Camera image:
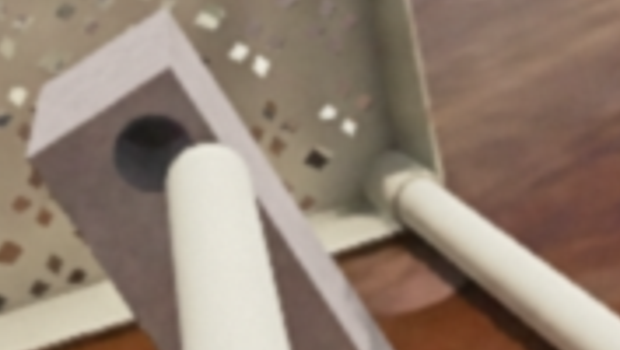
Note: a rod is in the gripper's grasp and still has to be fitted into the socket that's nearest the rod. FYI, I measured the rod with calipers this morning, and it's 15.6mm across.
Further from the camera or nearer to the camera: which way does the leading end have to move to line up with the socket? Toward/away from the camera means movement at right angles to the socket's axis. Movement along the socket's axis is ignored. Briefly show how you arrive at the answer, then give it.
Leading end at (208, 183), socket at (153, 153)
Gap along the axis ≈ 34.7 mm
Pushed straight in, it lands at (200, 124)
Its miss has a component of 24.4 px nearer to the camera
Scale that way ≈ 4.67 px/mm
Offset = 24.4 / 4.67 = 5.2 mm
So: further

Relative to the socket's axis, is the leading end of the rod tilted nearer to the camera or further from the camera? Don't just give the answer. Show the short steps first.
Leading end at (208, 183)
50 mm back along its center line: (231, 324)
If it were straight, that would be at (223, 298)
The difference has a component of 27.3 px further from the camera
At about 6.34 px/mm, that's 27.3 / 6.34 = 4.3 mm
Its tail end leans asin(4.3 / 50) = 5° that way, so its leading end points nearer to the camera
So: nearer

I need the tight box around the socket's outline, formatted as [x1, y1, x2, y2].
[113, 114, 193, 192]

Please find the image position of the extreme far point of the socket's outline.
(156, 192)

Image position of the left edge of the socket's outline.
(113, 157)

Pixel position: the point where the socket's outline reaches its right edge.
(193, 149)

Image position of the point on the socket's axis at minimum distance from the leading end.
(155, 215)
